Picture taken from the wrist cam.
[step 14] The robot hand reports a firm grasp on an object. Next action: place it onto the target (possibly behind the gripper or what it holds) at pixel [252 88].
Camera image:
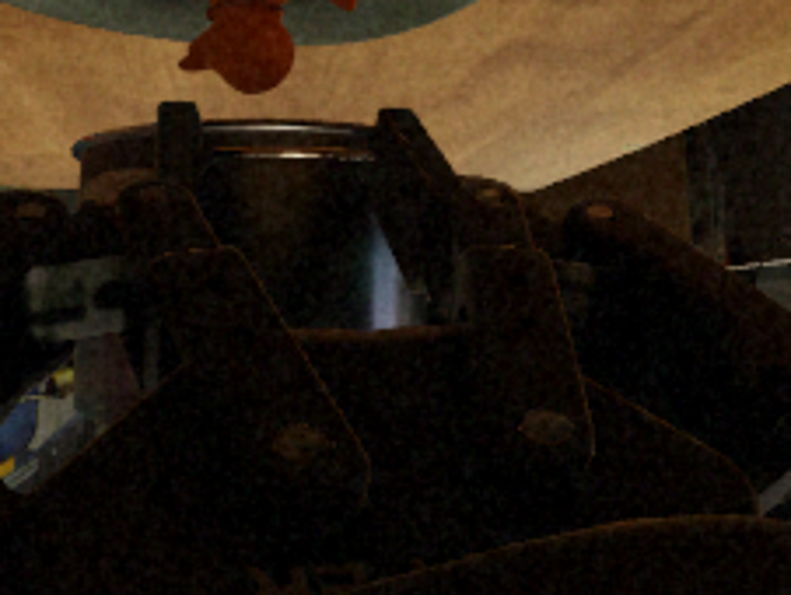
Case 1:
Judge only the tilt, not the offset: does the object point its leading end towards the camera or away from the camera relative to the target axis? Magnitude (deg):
towards, 1°
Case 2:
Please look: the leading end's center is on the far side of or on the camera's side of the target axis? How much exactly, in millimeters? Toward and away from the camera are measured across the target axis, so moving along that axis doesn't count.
Can't tell exactly from this view: somewhere between 15.0 mm to the camera's side and 1.0 mm to the far side. I'd look again from closer, or from another side.
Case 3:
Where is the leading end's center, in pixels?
[252, 153]
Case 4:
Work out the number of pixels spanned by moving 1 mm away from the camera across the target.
0.9
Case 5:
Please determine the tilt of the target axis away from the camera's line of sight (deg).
75°
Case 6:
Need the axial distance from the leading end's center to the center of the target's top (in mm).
18.5 mm
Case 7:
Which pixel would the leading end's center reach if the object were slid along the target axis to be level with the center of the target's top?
[252, 86]
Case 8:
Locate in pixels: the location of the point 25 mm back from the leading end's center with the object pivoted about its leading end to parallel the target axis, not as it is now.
[251, 247]
